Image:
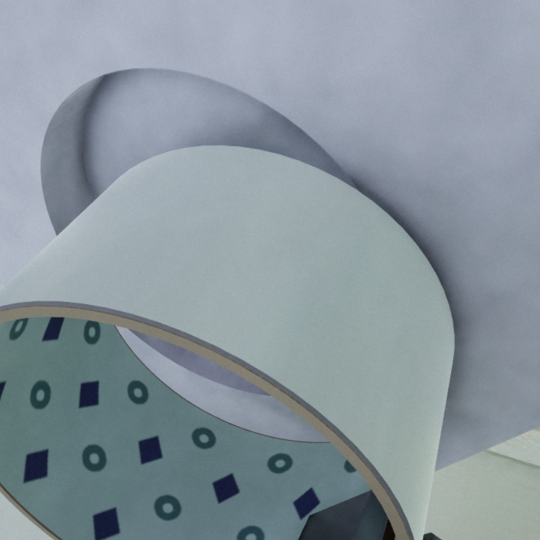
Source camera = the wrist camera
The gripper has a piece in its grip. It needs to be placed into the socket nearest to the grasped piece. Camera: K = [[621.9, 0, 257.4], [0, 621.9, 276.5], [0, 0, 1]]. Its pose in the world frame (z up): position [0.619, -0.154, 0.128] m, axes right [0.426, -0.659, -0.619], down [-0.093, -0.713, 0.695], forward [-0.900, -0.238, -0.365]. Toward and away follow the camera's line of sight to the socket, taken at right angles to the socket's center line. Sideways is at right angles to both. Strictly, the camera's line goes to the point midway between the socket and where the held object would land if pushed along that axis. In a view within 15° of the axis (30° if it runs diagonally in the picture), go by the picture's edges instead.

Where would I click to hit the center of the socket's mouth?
(203, 260)

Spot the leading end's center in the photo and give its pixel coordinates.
(255, 320)

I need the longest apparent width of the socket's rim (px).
407

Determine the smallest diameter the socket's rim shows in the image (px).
264

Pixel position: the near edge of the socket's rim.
(290, 120)

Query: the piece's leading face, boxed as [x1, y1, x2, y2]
[87, 144, 454, 448]

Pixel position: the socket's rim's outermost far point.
(149, 346)

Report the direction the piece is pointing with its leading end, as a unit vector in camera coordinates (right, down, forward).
[0.34, -0.60, 0.73]

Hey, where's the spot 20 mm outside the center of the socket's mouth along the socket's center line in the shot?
(153, 321)

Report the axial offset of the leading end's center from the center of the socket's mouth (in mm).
6.4

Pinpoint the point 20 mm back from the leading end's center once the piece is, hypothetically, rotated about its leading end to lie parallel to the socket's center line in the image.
(209, 391)

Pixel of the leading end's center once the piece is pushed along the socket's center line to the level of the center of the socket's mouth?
(268, 301)

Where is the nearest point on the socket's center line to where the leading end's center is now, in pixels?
(188, 278)

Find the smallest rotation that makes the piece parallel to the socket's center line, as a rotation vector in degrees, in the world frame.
[-1, -7, 0]

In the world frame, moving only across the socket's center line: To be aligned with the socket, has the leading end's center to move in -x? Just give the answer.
Yes

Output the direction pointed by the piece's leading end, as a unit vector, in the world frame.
[-0.45, 0.02, -0.89]

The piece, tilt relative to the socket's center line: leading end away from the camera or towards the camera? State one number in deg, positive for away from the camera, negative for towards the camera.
5.9

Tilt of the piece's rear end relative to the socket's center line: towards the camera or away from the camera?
Towards

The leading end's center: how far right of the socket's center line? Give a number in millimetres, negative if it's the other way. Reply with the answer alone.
16.7

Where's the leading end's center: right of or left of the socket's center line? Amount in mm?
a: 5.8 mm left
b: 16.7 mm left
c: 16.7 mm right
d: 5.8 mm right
c

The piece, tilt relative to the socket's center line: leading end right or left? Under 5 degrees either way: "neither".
neither
